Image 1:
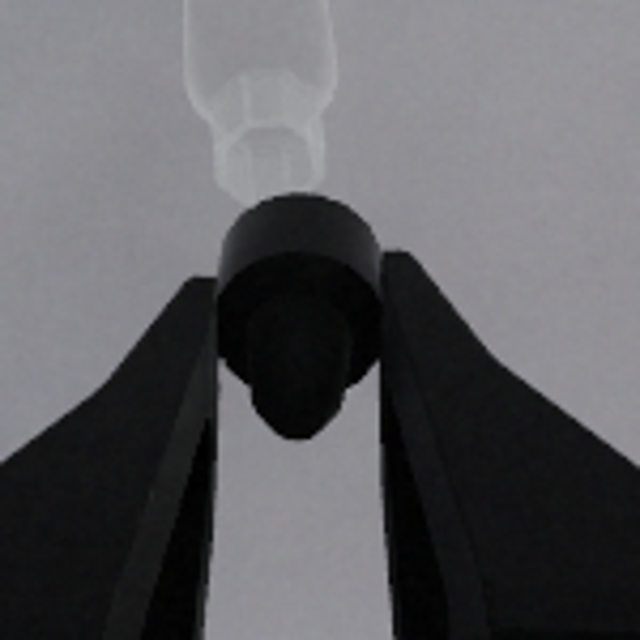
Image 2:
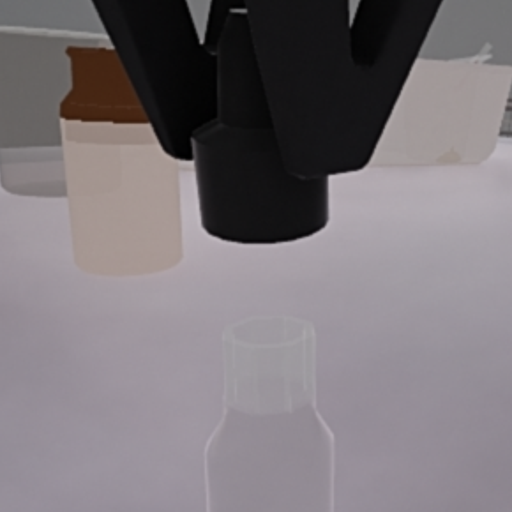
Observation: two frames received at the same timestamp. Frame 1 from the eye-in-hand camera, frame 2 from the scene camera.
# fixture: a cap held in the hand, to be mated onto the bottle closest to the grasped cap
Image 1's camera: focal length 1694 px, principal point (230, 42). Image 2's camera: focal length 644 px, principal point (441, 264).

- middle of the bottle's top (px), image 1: (270, 163)
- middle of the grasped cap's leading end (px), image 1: (300, 264)
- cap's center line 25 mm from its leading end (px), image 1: (300, 393)
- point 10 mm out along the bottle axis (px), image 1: (275, 213)
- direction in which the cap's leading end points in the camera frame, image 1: [0.04, -0.39, 0.92]
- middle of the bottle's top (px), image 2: (268, 330)
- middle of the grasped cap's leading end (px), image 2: (266, 219)
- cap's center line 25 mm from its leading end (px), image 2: (252, 44)
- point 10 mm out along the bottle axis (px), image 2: (267, 266)
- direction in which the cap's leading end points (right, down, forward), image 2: [-0.04, 0.90, 0.43]
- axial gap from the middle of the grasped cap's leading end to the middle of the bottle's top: 16.3 mm
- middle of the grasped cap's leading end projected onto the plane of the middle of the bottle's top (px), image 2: (268, 321)
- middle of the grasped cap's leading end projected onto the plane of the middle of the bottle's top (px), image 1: (291, 179)

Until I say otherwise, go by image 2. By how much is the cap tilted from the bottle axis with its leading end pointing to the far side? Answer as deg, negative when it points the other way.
9

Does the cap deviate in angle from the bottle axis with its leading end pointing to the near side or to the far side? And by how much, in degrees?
far side, 9°

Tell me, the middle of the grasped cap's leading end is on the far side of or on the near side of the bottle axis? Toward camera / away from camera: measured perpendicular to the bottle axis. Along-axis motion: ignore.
far side

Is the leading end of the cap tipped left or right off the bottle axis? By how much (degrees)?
right, 3°

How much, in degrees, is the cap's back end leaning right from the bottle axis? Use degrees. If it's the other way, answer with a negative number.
-3

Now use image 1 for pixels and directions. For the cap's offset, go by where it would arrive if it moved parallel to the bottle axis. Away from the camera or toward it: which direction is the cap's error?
Away from the camera.

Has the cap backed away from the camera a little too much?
Yes

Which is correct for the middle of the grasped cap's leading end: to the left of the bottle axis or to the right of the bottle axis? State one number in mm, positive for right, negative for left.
2.3

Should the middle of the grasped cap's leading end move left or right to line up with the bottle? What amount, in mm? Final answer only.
left, 2.3 mm
